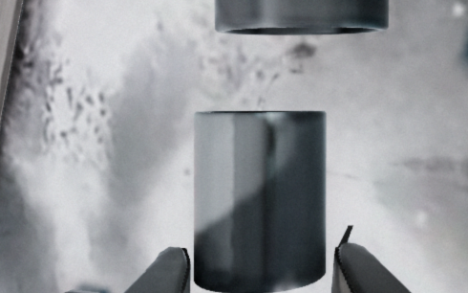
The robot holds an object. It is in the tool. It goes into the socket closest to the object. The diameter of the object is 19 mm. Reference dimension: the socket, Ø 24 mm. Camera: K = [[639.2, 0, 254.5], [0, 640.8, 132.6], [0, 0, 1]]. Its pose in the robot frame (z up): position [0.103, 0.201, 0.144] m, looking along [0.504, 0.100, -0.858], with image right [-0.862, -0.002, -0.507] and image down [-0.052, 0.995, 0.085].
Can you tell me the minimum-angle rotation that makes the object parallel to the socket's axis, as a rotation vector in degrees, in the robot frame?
[-5, 0, -3]

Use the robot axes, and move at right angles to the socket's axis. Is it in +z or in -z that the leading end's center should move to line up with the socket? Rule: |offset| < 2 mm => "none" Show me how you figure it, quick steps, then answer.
Move right ≈ 6.2 mm, along [-0.88, -0.01, -0.47]
Move away from the camera ≈ 12.6 mm, along [0.47, -0.01, -0.88]
z: 6.2 × -0.47 + 12.6 × -0.88 = -14.0 mm
So: -z

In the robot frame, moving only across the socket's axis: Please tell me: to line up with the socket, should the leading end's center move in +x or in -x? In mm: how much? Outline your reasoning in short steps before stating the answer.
Move right ≈ 6.2 mm, along [-0.88, -0.01, -0.47]
Move away from the camera ≈ 12.6 mm, along [0.47, -0.01, -0.88]
x: 6.2 × -0.88 + 12.6 × 0.47 = 0.5 mm
So: +x, 0.5 mm

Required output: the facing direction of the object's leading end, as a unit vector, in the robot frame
[0.05, -1.00, -0.08]

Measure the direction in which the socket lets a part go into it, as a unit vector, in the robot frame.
[0.00, -1.00, 0.01]

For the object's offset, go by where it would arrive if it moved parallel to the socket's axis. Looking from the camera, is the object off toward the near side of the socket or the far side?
Near side

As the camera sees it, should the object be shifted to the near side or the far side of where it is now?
the far side

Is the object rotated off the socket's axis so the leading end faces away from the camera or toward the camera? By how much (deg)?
away, 6°
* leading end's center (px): (259, 109)
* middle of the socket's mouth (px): (300, 31)
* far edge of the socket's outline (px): (298, 34)
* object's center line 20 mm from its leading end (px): (259, 248)
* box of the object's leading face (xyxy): [193, 107, 326, 110]
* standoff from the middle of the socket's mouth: 11.7 mm
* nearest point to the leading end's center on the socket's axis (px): (300, 103)
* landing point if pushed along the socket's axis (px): (259, 27)
